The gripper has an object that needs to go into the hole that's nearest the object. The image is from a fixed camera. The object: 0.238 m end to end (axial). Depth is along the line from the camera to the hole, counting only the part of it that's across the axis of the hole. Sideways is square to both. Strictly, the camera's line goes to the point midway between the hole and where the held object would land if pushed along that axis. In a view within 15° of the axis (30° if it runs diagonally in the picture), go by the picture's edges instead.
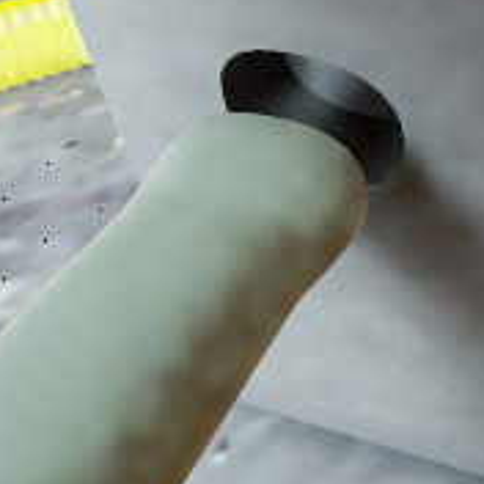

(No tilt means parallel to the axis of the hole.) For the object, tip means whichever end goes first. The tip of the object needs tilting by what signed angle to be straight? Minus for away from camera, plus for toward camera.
+7°
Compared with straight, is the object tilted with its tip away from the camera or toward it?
It's tilted with its tip away from the camera.
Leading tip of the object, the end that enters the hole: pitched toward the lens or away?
Away
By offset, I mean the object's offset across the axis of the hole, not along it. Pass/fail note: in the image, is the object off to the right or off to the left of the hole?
Off to the right
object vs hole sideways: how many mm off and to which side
1.5 mm, right
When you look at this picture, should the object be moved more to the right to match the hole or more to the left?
left
